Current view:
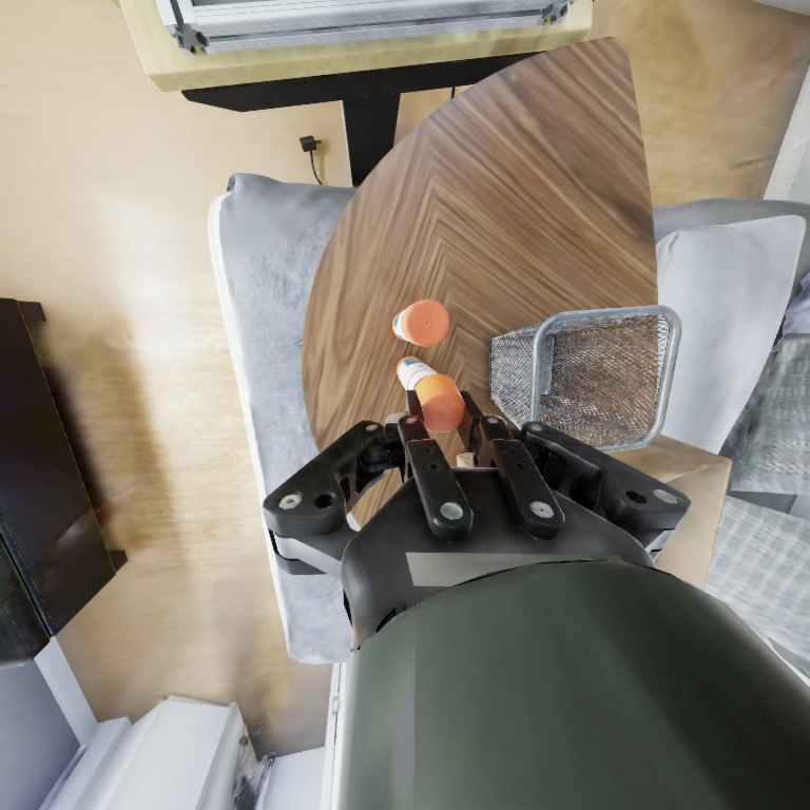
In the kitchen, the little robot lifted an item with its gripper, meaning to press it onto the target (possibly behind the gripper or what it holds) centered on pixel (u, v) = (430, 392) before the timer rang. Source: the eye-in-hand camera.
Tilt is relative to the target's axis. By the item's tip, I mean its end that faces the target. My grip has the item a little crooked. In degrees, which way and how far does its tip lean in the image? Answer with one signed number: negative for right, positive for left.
-3.4°

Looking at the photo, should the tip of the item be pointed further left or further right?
It should be pointed further left.

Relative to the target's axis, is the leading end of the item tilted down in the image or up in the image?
Up

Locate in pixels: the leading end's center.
[435, 393]

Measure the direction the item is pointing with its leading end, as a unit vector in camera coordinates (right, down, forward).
[-0.06, -0.49, 0.87]

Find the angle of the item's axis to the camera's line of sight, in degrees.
29.0°

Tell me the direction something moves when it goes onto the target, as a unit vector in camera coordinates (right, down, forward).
[-0.12, -0.27, 0.95]

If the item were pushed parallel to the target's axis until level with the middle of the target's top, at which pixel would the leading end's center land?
[433, 391]

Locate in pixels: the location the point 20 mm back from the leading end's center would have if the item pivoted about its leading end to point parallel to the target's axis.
[443, 401]
